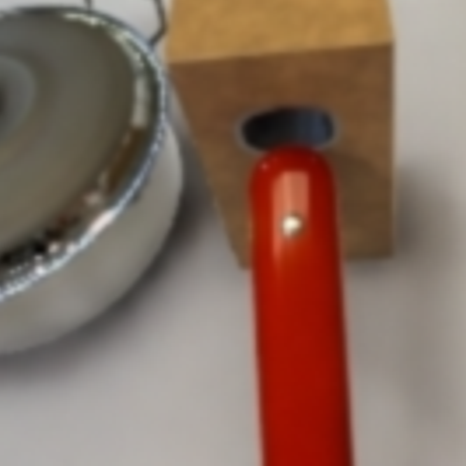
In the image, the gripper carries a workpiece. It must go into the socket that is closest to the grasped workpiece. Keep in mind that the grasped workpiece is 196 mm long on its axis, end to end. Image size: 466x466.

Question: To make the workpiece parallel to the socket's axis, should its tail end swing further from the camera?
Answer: no
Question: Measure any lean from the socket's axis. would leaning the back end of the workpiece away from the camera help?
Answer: no
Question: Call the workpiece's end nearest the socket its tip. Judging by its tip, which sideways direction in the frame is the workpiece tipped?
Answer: Left
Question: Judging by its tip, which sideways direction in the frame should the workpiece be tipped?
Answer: Right
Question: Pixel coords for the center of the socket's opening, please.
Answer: (287, 131)
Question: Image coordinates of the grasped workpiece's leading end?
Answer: (290, 147)
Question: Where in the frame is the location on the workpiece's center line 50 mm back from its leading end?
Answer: (306, 411)
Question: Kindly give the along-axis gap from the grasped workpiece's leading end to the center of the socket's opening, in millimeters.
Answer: 1.4 mm
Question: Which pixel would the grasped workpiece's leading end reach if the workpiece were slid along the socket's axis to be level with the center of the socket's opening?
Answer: (290, 141)
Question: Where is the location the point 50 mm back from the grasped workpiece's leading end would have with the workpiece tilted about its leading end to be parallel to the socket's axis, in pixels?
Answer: (296, 398)
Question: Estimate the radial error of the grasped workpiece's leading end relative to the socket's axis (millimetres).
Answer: 3.7 mm
